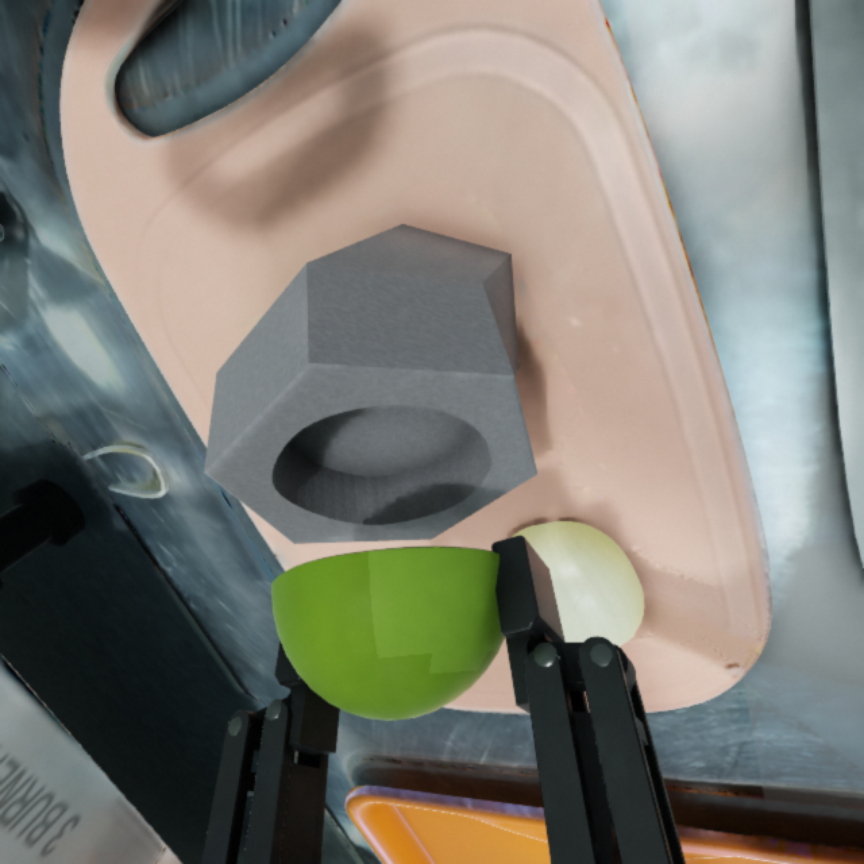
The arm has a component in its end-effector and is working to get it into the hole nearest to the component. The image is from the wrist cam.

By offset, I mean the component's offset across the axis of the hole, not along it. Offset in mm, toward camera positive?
-2 mm
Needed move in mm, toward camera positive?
2 mm
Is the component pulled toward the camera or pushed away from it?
pushed
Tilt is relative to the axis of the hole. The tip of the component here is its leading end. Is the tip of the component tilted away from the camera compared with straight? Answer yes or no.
no
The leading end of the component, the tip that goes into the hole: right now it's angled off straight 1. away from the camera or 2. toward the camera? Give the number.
2
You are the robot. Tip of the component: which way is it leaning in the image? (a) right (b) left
a
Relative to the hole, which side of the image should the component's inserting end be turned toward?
Left
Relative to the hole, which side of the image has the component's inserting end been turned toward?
Right
